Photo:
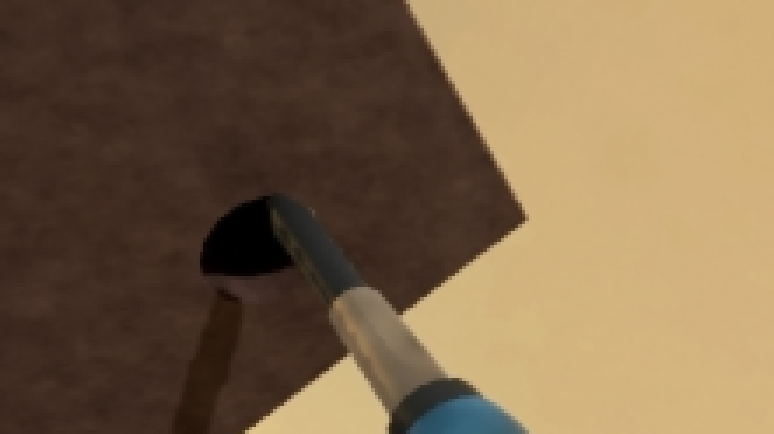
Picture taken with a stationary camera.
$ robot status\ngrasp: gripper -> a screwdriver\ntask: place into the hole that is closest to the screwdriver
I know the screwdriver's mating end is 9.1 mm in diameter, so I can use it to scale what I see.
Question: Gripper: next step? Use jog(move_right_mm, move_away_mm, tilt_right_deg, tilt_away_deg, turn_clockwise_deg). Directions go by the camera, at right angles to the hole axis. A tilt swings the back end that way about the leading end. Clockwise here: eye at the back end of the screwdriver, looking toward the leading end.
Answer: jog(-3.8, 5.4, 2, 1, 0)
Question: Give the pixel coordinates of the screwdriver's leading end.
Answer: (276, 199)
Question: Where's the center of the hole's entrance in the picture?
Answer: (262, 251)
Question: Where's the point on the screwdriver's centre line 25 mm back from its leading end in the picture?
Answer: (405, 378)
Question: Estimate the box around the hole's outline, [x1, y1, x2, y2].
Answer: [199, 196, 323, 304]
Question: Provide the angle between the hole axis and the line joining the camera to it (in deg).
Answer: 43 deg
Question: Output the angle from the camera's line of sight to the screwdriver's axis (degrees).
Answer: 41 deg
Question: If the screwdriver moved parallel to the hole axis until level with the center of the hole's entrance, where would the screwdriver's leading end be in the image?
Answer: (267, 188)
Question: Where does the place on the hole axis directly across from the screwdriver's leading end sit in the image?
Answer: (271, 262)
